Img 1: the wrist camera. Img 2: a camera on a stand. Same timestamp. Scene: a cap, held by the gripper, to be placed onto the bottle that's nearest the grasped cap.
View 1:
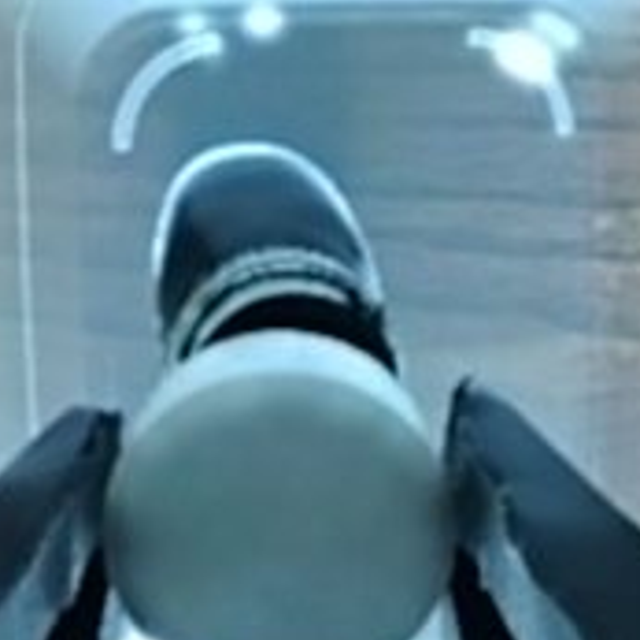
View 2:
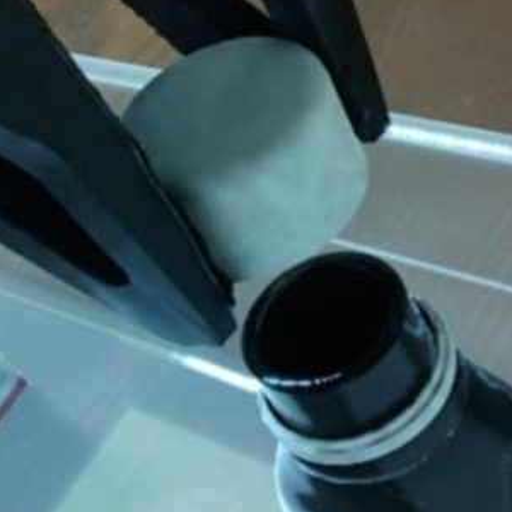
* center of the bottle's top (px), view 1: (294, 398)
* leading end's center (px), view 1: (279, 485)
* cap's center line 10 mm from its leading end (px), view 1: (279, 523)
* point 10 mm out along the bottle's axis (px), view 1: (303, 423)
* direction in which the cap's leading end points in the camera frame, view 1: [0.03, 0.05, 1.00]
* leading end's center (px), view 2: (258, 199)
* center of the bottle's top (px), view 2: (320, 318)
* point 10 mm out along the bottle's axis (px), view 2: (293, 273)
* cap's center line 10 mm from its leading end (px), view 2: (230, 143)
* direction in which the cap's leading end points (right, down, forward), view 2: [0.39, 0.67, 0.63]
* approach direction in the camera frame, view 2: [0.44, 0.62, 0.65]
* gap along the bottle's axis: 2.1 cm
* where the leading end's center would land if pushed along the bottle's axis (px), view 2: (316, 294)
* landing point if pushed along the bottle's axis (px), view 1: (265, 424)
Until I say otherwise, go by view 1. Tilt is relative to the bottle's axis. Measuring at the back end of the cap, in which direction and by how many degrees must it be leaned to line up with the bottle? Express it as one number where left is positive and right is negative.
-4°
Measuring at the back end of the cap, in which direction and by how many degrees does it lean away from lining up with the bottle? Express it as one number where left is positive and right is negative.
+4°
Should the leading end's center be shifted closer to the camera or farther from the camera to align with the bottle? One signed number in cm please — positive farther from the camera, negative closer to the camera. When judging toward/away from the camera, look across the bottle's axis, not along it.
-0.2
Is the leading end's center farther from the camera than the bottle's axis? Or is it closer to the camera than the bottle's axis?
farther
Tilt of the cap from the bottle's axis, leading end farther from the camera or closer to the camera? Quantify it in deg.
2° farther
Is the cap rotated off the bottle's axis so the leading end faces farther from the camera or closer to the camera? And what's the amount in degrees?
2° farther
